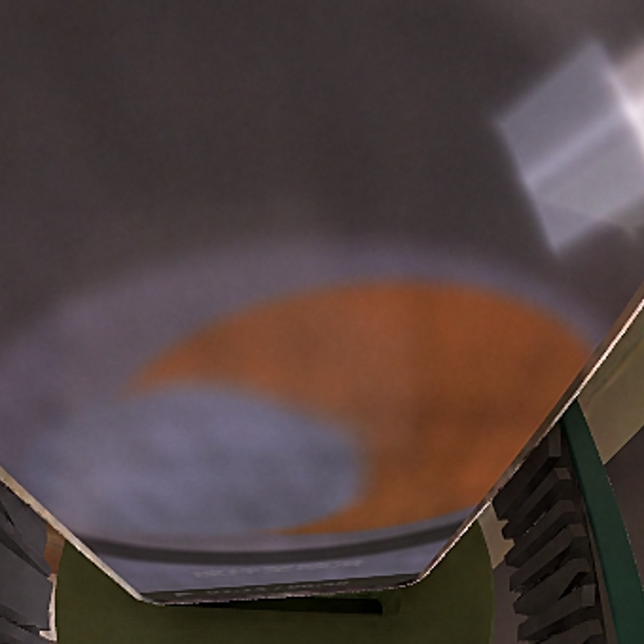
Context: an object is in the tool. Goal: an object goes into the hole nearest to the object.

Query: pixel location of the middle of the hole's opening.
(271, 591)
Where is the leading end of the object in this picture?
(279, 579)
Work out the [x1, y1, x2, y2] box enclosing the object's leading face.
[159, 554, 397, 604]
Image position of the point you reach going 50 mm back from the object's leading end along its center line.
(275, 515)
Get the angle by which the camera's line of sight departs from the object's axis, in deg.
14 degrees
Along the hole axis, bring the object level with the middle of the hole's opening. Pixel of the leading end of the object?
(280, 590)
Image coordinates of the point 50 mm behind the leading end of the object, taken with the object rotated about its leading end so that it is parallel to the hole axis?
(271, 522)
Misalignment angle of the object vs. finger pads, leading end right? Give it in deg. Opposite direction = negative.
0
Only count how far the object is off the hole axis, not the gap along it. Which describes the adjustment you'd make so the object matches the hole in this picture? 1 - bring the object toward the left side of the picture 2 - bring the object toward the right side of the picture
1
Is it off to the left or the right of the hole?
right
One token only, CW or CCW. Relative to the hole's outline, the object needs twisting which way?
CW
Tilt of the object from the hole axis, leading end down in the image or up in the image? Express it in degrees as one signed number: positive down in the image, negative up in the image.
1
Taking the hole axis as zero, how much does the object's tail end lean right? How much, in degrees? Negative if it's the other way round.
1
